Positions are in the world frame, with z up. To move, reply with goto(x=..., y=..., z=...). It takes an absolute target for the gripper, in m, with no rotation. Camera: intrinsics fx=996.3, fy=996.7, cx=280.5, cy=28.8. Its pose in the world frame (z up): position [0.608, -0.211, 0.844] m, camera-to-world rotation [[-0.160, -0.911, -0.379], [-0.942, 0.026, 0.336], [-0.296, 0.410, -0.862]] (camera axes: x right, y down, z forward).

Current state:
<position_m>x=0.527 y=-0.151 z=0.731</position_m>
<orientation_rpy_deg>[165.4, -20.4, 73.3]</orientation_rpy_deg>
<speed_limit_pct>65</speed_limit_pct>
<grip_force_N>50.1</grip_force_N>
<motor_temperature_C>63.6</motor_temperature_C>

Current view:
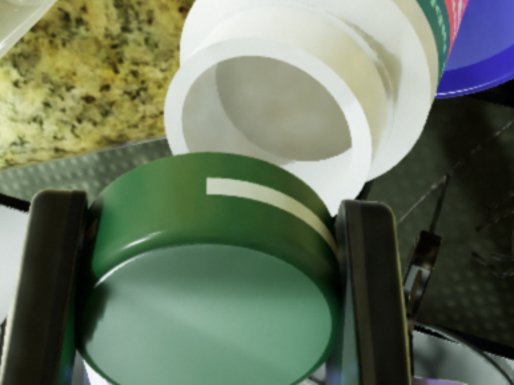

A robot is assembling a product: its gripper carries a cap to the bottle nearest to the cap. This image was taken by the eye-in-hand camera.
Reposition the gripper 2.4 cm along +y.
goto(x=0.527, y=-0.127, z=0.731)
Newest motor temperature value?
63.6 C
